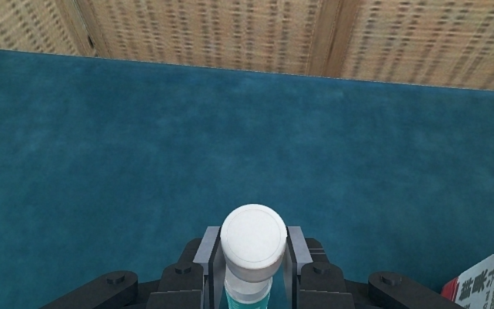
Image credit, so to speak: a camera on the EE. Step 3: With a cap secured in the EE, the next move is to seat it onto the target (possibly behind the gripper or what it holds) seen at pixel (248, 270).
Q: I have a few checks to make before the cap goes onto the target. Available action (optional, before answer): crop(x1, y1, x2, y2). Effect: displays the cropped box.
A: crop(200, 199, 310, 309)
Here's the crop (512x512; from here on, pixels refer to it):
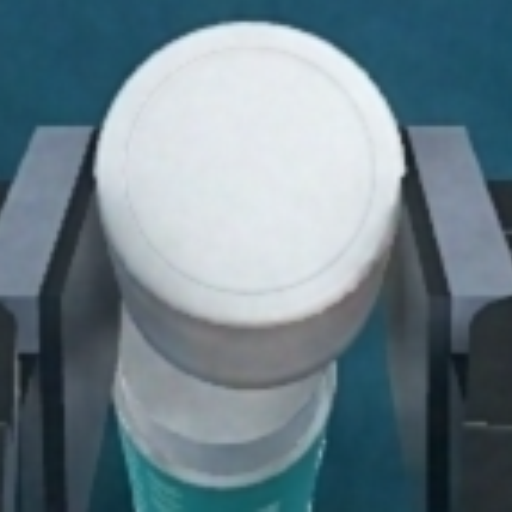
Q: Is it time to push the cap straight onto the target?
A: Not yet. Swing the cap's top 4° to the far side, pivoting on its lower end. Move the cap 3 mm left and 2 mm to the near side. Then slide it straight on.
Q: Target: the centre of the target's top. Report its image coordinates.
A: (223, 331)
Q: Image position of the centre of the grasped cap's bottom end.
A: (249, 250)
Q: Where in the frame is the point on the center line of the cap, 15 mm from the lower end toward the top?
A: (249, 204)
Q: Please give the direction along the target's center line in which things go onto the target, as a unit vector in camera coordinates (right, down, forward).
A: [0.01, 0.55, 0.84]
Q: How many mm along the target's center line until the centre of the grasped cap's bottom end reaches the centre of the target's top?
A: 18 mm
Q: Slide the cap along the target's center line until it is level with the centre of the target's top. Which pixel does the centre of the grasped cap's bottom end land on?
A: (247, 307)
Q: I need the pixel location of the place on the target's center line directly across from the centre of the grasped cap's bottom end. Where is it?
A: (222, 275)
